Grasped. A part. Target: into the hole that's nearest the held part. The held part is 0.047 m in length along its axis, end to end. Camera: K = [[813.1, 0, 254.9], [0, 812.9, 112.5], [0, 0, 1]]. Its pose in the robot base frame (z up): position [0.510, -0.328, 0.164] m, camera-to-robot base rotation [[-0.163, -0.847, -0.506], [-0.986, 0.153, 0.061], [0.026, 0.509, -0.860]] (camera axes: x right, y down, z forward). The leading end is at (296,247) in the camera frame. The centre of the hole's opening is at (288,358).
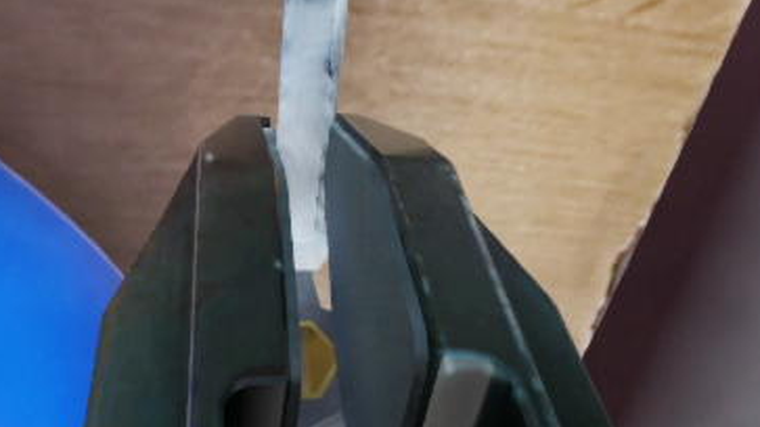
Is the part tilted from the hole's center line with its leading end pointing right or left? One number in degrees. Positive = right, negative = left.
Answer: -5
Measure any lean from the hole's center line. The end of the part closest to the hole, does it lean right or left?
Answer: It leans left.
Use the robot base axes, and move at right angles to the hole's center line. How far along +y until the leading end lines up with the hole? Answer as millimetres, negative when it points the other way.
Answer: 1.6
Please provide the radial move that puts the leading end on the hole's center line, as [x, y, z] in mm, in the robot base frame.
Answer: [0.2, 1.6, 0.3]
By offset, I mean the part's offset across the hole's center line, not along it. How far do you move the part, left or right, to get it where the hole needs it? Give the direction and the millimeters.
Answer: 1.6 mm left
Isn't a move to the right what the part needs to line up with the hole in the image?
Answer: No
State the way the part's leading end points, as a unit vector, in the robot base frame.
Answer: [-0.98, 0.20, -0.03]
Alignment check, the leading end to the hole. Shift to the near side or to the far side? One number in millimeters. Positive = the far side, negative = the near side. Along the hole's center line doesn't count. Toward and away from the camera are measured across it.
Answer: -0.4
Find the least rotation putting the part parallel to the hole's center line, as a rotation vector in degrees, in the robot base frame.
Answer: [0, 2, 5]
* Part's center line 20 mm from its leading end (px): (305,133)
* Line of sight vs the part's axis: 49°
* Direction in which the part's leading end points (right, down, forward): [-0.04, 0.85, 0.53]
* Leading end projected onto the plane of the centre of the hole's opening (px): (298,356)
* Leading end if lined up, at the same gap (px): (284,249)
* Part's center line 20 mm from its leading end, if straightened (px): (293,131)
